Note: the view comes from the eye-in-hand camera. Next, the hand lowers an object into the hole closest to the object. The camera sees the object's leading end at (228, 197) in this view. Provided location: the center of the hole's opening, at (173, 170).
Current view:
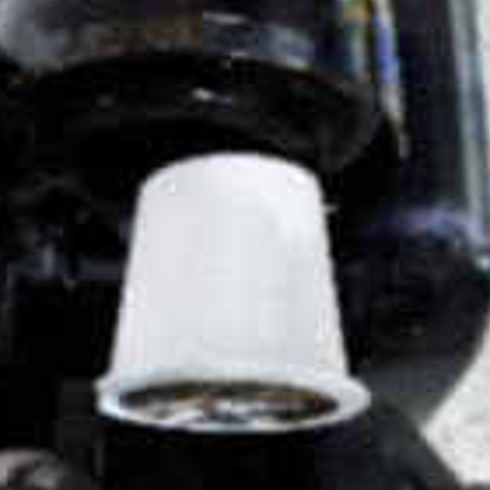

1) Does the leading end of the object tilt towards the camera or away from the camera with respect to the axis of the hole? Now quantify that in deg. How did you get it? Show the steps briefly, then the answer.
If it were straight, the object would be seen about 67° from end-on
It's seen about 65° from end-on
Its tail end leans 67 - 65 = 2° towards the camera, so its leading end points away from the camera
=> 2 deg away
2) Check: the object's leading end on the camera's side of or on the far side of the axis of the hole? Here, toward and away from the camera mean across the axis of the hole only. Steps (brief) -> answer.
Leading end at (228, 197), hole at (173, 170)
Gap along the axis ≈ 9.9 mm
Pushed straight in, it lands at (229, 152)
Its miss has a component of 19.4 px towards the camera
Scale that way ≈ 2.09 px/mm
Offset = 19.4 / 2.09 = 9.3 mm
=> Camera's side
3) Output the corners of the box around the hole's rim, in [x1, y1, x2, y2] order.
[67, 118, 283, 212]
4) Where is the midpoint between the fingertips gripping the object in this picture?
(219, 429)
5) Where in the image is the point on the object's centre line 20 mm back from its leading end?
(227, 290)
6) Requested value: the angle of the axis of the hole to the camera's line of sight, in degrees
65
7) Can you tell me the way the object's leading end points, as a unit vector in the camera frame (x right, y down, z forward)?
[0.05, -0.96, 0.27]
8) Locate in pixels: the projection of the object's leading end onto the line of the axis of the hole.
(172, 213)
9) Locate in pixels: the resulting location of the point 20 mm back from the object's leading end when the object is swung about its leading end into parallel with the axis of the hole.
(225, 291)
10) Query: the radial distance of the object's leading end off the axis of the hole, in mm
14.8
